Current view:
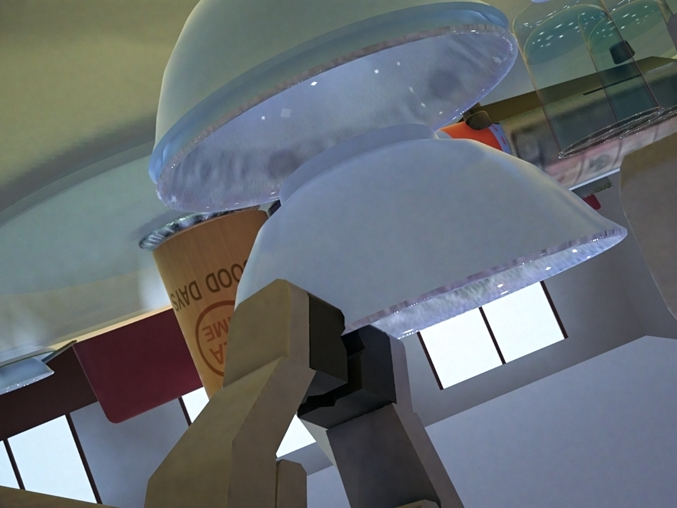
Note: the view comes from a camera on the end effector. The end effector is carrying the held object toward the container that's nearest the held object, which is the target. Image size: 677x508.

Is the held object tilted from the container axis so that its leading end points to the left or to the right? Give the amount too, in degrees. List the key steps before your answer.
Leading end at [357, 169]
30 mm back along its center line: [395, 262]
If it were straight, that would be at [397, 263]
The difference has a component of 1.1 px to the left
At about 3.49 px/mm, that's 1.1 / 3.49 = 0.3 mm
Its tail end leans asin(0.3 / 30) = 1° that way, so its leading end points to the right
Final answer: 1 deg right
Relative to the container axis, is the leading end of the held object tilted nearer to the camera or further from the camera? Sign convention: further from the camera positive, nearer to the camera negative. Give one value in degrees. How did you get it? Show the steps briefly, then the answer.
If it were straight, the held object would be seen about 79° from end-on
It's seen about 71° from end-on
Its tail end leans 79 - 71 = 8° nearer to the camera, so its leading end points further from the camera
Final answer: 8
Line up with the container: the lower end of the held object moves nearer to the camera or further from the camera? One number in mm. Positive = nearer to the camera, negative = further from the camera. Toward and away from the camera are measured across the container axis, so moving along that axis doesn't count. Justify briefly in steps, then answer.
Leading end at [357, 169], container at [340, 138]
Gap along the axis ≈ 12.1 mm
Pushed straight in, it lands at [342, 132]
Its miss has a component of 5.0 px nearer to the camera
Scale that way ≈ 0.86 px/mm
Offset = 5.0 / 0.86 = 5.8 mm
Final answer: -5.8
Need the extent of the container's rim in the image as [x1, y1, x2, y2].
[167, 34, 510, 210]
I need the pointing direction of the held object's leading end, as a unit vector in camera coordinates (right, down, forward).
[-0.35, -0.91, 0.21]
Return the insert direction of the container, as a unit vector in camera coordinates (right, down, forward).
[-0.38, -0.92, 0.08]
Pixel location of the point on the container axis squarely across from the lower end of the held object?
[356, 174]
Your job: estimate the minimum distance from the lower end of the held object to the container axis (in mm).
5.9
